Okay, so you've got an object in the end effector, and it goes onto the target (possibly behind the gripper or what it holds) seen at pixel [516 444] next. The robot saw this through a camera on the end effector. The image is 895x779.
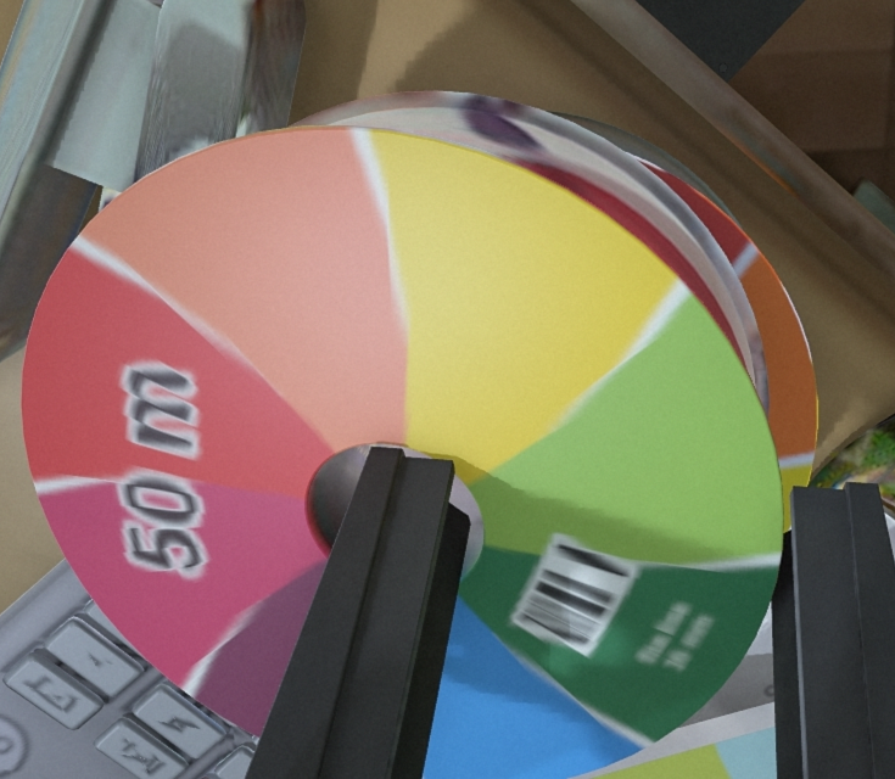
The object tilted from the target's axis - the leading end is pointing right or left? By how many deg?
6° right
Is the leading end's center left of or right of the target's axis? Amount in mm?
12 mm left
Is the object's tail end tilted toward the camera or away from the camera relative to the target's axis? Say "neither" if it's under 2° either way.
Away
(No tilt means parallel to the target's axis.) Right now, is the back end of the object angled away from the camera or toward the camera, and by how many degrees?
Away from the camera, 5 degrees
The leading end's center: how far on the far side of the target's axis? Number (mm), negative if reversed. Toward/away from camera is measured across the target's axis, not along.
-10
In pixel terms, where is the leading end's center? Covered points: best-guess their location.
(463, 408)
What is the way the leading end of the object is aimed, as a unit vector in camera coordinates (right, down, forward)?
[0.10, -0.43, 0.90]
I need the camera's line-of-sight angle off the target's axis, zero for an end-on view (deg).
27
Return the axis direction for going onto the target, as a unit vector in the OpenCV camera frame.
[-0.02, -0.39, 0.92]
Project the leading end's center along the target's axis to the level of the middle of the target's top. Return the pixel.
(470, 388)
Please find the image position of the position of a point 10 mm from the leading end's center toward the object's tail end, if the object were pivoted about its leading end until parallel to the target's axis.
(455, 430)
